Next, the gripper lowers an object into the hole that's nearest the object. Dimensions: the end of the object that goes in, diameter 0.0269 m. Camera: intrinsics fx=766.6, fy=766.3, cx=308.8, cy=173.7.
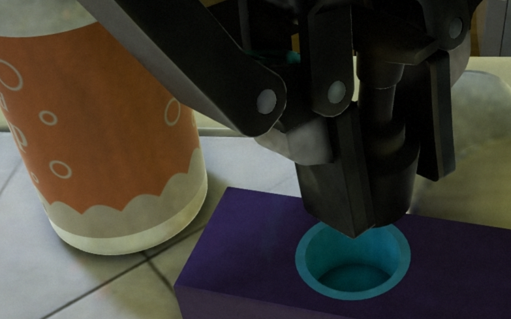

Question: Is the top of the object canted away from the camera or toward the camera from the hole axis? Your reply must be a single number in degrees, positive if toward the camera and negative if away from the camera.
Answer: 5
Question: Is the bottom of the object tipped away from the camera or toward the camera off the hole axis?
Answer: Away
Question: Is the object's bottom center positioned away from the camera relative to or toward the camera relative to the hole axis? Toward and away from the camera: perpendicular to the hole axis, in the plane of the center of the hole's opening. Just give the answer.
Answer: Toward
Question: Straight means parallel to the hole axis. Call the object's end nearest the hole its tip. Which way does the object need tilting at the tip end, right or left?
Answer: Right
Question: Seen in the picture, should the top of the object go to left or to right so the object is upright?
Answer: left
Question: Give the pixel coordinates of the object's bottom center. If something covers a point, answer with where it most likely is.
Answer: (364, 192)
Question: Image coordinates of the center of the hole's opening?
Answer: (352, 254)
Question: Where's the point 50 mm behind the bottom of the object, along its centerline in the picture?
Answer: (386, 51)
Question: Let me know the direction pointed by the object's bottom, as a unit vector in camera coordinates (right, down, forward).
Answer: [-0.05, 0.68, 0.73]
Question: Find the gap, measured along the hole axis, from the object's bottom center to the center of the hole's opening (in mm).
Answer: 28 mm
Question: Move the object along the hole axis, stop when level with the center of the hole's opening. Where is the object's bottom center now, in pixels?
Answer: (367, 259)
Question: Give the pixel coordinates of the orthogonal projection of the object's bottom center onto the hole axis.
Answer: (349, 187)
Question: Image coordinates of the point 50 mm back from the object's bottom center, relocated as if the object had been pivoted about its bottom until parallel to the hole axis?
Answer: (359, 39)
